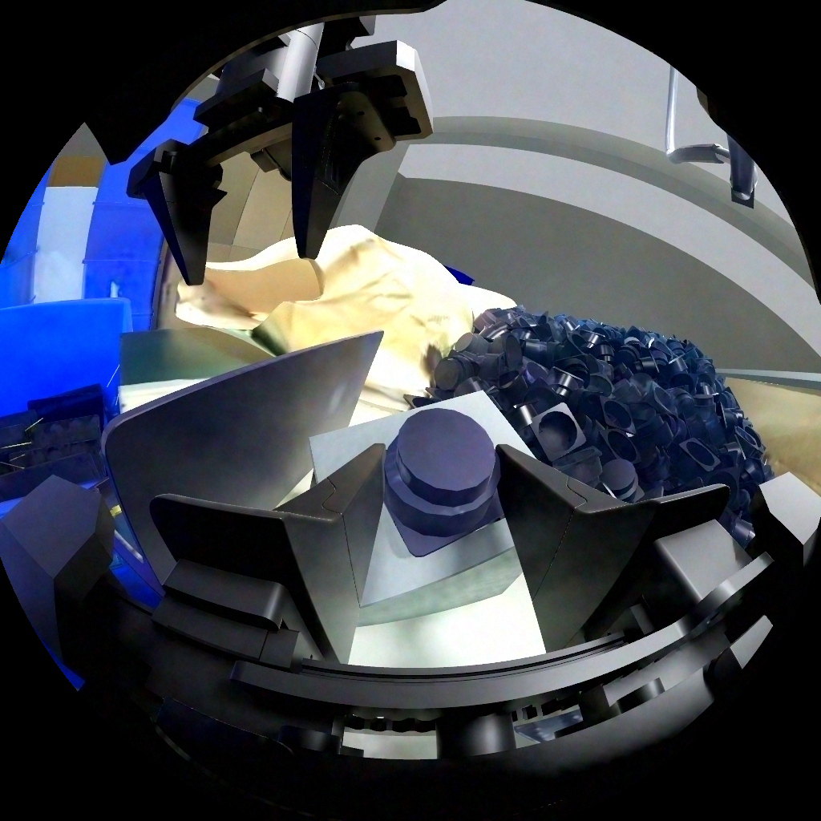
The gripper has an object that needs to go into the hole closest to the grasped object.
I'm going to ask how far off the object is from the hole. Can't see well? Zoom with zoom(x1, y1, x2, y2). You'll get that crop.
zoom(310, 390, 630, 710)
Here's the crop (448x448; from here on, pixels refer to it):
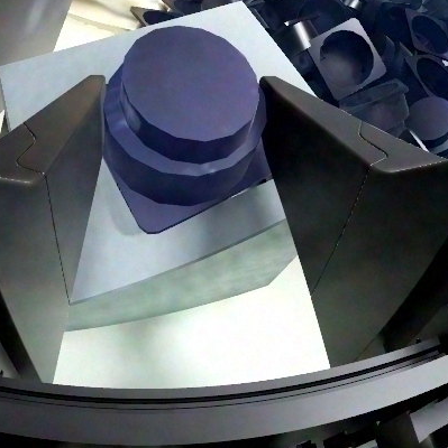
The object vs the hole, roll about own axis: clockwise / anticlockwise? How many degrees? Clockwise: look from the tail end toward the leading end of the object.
anticlockwise, 5.4°
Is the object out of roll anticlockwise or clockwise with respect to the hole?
anticlockwise
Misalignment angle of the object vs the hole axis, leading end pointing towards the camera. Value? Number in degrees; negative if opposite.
0.7
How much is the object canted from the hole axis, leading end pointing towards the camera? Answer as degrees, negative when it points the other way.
0.7
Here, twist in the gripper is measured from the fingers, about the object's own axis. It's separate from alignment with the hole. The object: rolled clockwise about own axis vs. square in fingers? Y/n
no
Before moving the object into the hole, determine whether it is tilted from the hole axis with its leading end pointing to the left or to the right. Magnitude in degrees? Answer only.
left, 0.6°
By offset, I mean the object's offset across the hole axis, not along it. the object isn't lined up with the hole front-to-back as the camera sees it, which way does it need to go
back, away from the camera
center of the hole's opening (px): [170, 135]
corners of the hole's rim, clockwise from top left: [67, 95], [208, 53], [284, 173], [119, 240]
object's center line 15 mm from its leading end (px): [184, 111]
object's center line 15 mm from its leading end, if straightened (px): [184, 112]
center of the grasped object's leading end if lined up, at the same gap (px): [171, 133]
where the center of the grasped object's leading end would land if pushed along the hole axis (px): [179, 142]
